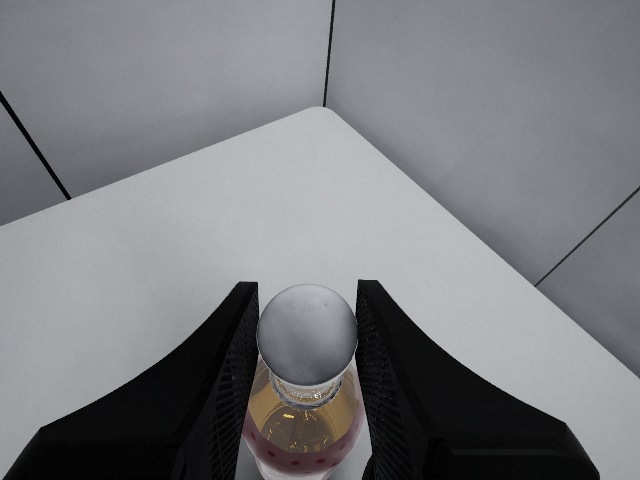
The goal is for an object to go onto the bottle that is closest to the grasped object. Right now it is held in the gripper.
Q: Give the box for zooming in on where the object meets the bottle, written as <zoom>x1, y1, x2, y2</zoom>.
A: <zoom>230, 240, 390, 400</zoom>
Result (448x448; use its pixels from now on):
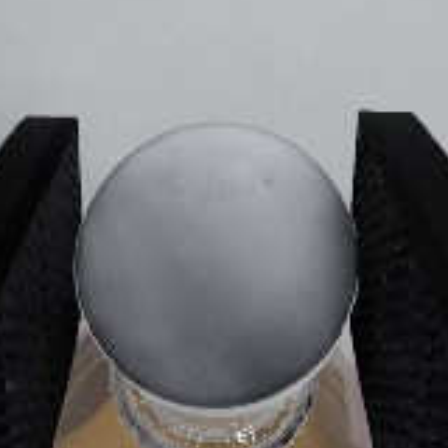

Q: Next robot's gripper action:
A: Swing the object's upper end 3 degrees right and 11 degrees to the far side, pivoting on its leading end. Shift the object 3.0 mm to the far side. Then guide it straight on.
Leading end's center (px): (220, 277)
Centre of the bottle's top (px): (220, 328)
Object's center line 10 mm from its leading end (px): (217, 259)
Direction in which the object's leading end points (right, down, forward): [0.00, 0.42, 0.91]
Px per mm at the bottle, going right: 7.4
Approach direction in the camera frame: [-0.07, 0.59, 0.81]
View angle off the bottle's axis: 19 degrees
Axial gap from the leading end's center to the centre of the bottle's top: 25.2 mm
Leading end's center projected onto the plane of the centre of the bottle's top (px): (211, 349)
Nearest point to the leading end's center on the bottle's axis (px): (230, 254)
